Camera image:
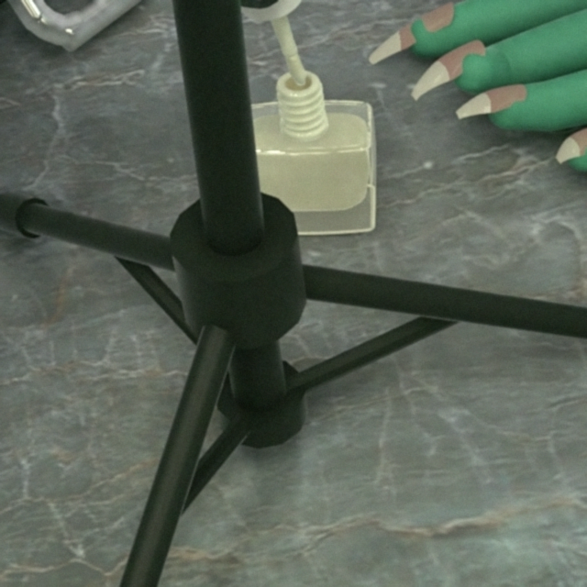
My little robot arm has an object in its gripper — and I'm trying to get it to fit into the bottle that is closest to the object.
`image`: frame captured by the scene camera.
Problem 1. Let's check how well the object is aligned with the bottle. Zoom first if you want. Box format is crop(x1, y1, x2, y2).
crop(220, 0, 410, 190)
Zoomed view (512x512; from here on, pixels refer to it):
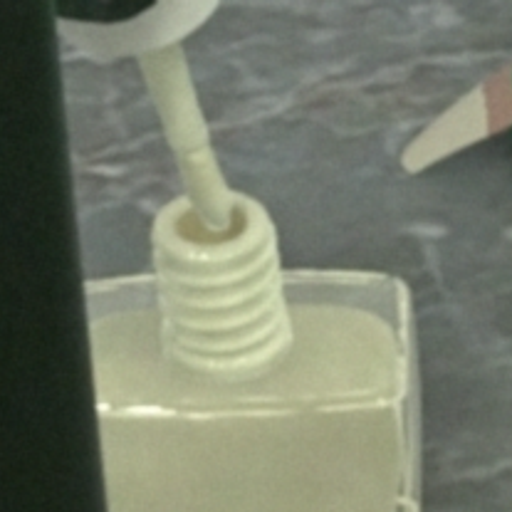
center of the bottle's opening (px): [210, 223]
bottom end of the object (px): [217, 223]
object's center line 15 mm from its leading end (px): [176, 102]
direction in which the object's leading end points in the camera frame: [0.26, 0.65, 0.71]
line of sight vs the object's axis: 51°
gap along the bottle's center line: 3.7 mm
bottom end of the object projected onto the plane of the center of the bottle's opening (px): [221, 253]
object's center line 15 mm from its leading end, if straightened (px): [203, 99]
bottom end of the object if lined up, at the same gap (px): [207, 193]

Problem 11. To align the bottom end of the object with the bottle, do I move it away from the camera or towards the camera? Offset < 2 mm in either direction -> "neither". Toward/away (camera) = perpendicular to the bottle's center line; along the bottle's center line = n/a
away

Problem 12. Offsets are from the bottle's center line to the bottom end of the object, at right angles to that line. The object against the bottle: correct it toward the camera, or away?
away

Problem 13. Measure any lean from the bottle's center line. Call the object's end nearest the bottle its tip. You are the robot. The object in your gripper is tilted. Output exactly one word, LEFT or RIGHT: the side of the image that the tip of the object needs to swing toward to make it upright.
LEFT

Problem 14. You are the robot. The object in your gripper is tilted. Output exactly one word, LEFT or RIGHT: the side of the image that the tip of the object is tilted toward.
RIGHT

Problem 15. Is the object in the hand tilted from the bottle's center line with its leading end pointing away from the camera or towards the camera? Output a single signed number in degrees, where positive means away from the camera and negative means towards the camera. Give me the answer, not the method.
-1

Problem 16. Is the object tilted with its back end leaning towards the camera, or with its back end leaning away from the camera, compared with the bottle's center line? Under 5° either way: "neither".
neither
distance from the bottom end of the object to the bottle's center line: 4.5 mm
